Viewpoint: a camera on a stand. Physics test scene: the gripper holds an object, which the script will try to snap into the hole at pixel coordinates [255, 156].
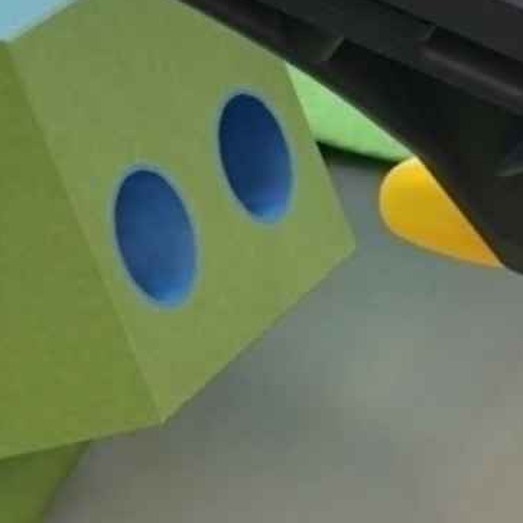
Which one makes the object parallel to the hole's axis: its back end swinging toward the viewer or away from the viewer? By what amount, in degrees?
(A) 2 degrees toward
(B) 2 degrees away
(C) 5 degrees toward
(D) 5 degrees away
C
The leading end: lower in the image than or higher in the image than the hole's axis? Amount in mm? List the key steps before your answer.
Leading end at (383, 197), hole at (255, 156)
Gap along the axis ≈ 17.3 mm
Pushed straight in, it lands at (290, 220)
Its miss has a component of 71.0 px toward the bottom of the picture
Scale that way ≈ 6.44 px/mm
Offset = 71.0 / 6.44 = 11.0 mm
So: Lower, 11.0 mm
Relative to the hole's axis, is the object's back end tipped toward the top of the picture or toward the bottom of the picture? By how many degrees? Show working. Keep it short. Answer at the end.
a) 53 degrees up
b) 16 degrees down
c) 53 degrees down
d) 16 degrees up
Leading end at (383, 197)
10 mm back along its center line: (443, 201)
If it were straight, that would be at (439, 184)
The difference has a component of 18.1 px toward the bottom of the picture
At about 6.55 px/mm, that's 18.1 / 6.55 = 2.8 mm
Its back end leans asin(2.8 / 10) = 16° that way, so its leading end points toward the top of the picture
So: b
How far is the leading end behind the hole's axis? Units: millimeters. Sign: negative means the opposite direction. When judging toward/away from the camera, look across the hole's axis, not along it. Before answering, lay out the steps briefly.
Leading end at (383, 197), hole at (255, 156)
Gap along the axis ≈ 17.3 mm
Pushed straight in, it lands at (290, 220)
Its miss has a component of 18.1 px away from the viewer
Scale that way ≈ 3.36 px/mm
Offset = 18.1 / 3.36 = 5.4 mm
So: +5.4
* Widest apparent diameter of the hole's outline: 127 px
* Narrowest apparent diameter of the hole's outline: 66 px
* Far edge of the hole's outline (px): (287, 148)
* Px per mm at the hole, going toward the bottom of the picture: 6.5
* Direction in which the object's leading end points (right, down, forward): [-0.93, -0.08, 0.35]
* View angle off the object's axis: 66 degrees
